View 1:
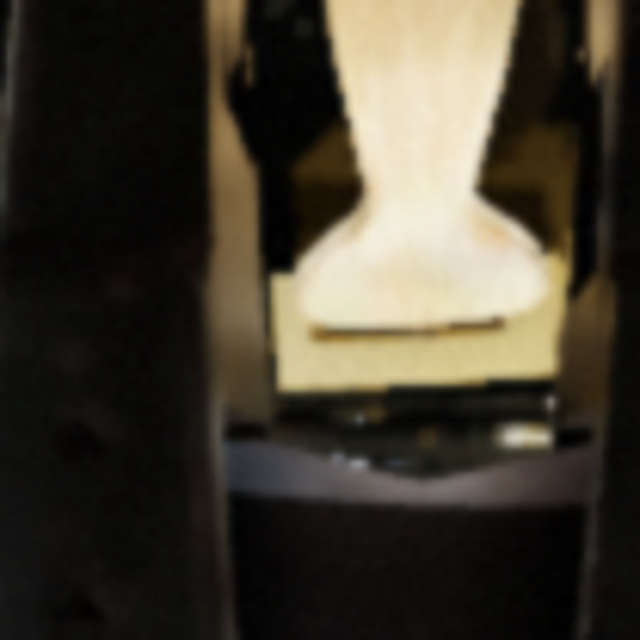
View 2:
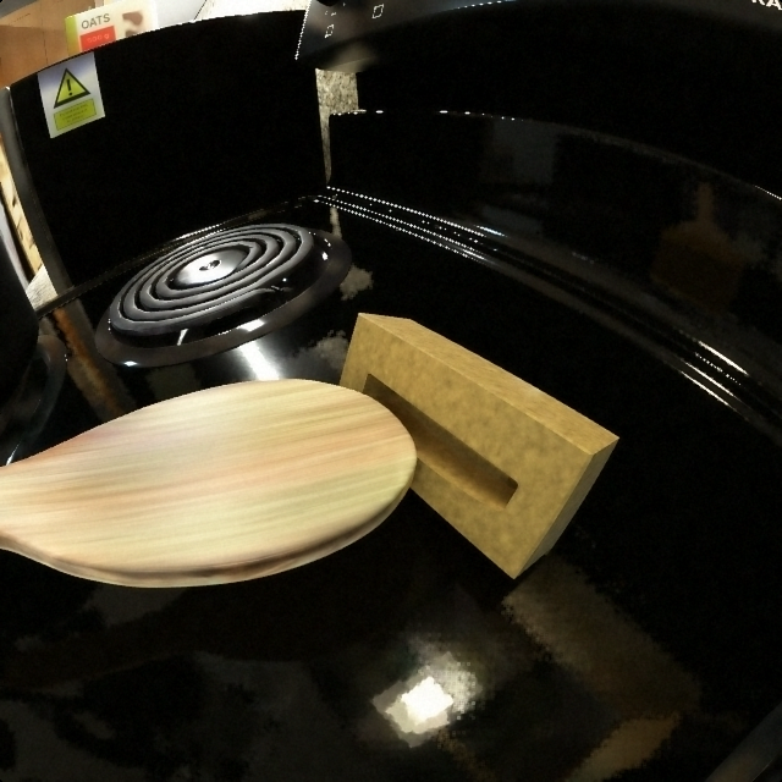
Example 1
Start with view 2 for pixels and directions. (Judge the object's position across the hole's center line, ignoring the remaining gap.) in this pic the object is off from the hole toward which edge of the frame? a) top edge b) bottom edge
a

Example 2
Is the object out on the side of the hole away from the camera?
Yes

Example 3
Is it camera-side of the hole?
No.

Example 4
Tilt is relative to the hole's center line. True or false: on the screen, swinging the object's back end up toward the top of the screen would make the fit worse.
False

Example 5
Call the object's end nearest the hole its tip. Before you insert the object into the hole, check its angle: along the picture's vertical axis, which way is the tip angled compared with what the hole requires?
Up

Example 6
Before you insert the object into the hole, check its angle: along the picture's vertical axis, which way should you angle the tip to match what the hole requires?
Down

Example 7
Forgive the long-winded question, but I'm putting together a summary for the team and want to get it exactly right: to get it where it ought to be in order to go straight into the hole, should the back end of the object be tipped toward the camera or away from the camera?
Toward
